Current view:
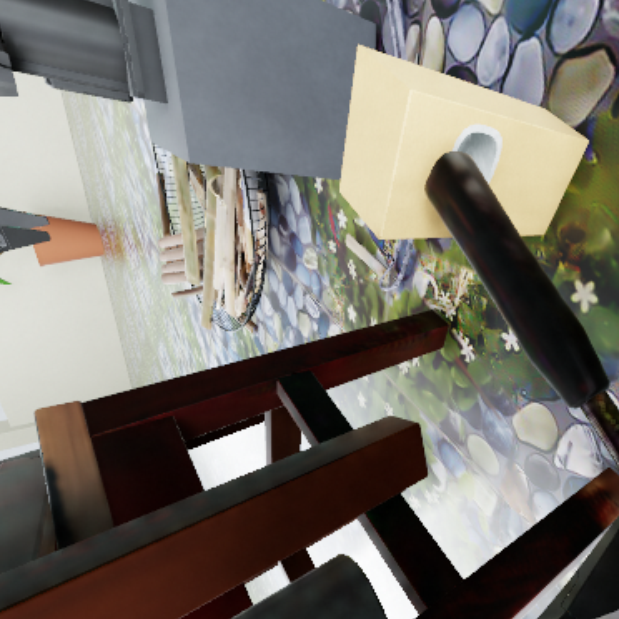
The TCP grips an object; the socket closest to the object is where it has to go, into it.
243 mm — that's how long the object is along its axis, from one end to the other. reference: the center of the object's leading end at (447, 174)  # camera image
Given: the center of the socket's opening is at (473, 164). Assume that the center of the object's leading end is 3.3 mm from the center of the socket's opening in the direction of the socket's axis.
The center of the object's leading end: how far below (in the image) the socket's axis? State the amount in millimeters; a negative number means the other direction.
12
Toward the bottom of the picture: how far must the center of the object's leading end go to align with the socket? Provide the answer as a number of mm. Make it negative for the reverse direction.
-12
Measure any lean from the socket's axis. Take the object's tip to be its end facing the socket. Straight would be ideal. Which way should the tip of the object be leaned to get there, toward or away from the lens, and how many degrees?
Away from the lens, 4°
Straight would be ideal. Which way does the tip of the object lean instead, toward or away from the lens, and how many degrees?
Toward the lens, 4°
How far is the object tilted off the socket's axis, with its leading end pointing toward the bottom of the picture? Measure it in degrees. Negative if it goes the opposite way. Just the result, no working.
-12
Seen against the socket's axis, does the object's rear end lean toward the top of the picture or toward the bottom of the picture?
down
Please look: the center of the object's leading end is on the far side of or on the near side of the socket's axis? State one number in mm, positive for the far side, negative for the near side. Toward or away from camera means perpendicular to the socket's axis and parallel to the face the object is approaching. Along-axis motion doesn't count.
-12
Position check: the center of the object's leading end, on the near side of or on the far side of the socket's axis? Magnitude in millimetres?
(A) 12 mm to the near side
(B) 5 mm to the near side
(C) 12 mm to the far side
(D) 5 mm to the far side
A
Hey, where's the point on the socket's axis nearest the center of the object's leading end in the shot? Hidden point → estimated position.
(477, 167)
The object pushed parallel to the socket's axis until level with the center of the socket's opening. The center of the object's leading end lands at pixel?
(443, 171)
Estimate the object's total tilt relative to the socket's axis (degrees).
12
